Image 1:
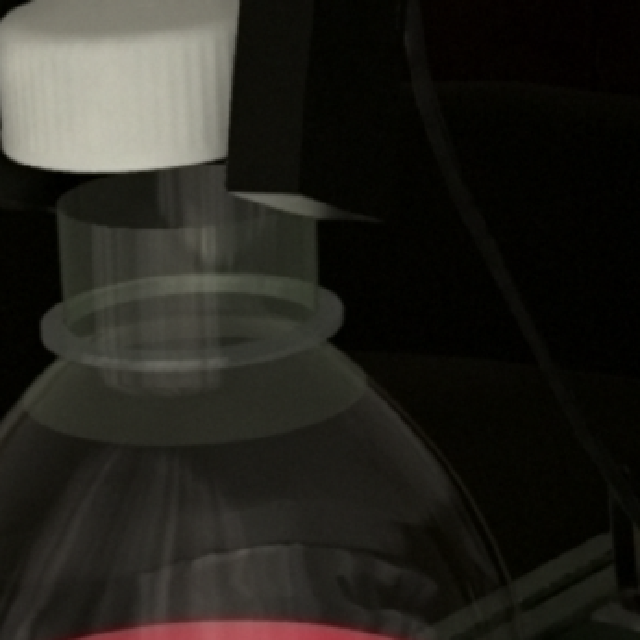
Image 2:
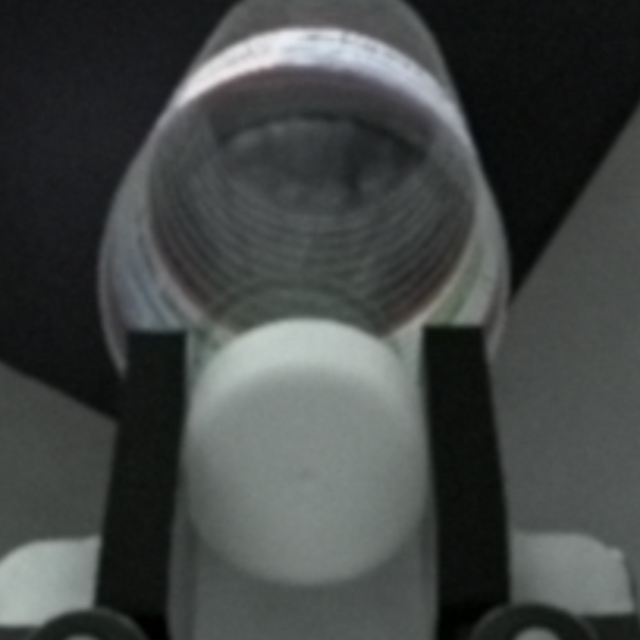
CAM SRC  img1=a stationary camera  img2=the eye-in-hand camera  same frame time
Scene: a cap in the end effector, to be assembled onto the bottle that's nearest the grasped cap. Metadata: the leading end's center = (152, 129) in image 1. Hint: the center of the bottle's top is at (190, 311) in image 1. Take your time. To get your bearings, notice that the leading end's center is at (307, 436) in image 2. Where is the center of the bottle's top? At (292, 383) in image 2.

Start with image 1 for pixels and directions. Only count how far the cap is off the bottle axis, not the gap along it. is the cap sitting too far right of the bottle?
no

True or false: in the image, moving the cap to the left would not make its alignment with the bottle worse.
False

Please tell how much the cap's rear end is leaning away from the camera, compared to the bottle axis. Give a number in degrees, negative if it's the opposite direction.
-2

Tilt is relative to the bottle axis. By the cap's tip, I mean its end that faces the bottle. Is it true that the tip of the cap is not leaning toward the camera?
Yes

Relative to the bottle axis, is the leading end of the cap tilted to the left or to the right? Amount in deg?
1 degree right
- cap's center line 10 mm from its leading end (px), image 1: (143, 19)
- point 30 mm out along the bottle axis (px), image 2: (283, 504)
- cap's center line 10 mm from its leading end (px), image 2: (306, 476)
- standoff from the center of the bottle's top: 17 mm
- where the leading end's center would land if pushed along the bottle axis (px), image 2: (310, 372)
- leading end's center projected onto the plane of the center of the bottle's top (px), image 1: (162, 314)
